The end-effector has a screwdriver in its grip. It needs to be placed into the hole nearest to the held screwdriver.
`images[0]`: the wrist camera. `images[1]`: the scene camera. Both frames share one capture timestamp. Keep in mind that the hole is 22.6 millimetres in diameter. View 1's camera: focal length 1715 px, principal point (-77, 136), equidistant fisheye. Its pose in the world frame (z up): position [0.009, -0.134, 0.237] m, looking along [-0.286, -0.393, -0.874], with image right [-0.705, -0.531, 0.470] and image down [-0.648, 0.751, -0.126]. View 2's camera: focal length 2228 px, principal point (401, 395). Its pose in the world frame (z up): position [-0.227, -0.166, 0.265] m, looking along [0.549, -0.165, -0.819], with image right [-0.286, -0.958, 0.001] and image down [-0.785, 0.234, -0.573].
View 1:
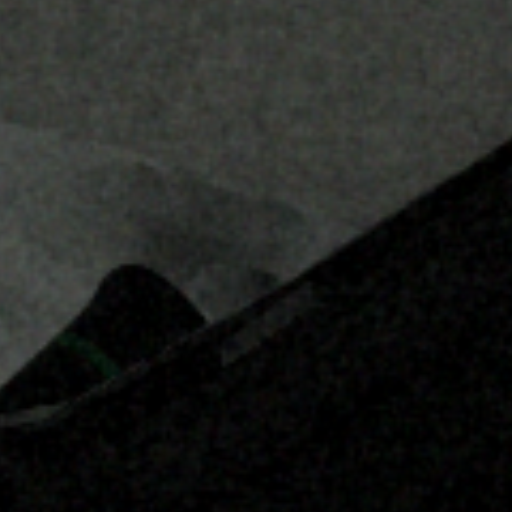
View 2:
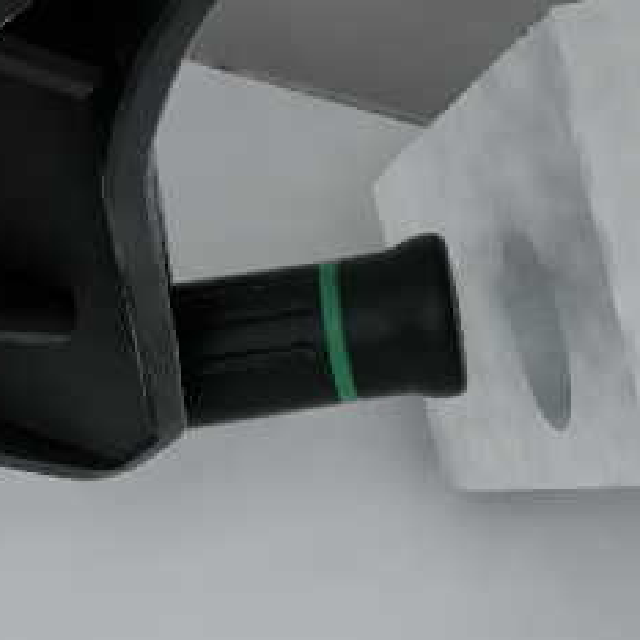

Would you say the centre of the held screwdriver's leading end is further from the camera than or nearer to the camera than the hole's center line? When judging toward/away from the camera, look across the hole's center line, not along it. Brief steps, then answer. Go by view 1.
View 1: leading end at (174, 314), hole at (274, 320)
View 2: leading end at (459, 312), hole at (536, 329)
Let g be the gap along the axis, d the offset away from view 1's camera, and s the offset to the right in view 1
s ≈ -11.0 mm
In view 1 it looks 5.3 mm out along the axis: 0.91 g + 0.41 d + 0.01 s = 5.3
In view 2 it looks -3.8 mm across the axis (down is positive): 0.91 d + 0.41 s = -3.8
Solving: g = 5.6 mm, d = 0.8 mm
Answer: further

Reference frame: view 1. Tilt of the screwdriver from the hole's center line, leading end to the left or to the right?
right
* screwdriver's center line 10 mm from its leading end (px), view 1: (118, 368)
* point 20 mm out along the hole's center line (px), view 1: (197, 454)
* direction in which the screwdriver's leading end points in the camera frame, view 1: [0.72, -0.62, 0.31]
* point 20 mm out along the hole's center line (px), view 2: (356, 372)
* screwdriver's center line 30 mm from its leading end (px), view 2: (195, 354)
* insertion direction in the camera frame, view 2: [0.96, -0.23, 0.16]
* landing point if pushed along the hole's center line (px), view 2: (507, 301)
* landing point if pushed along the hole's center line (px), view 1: (195, 278)
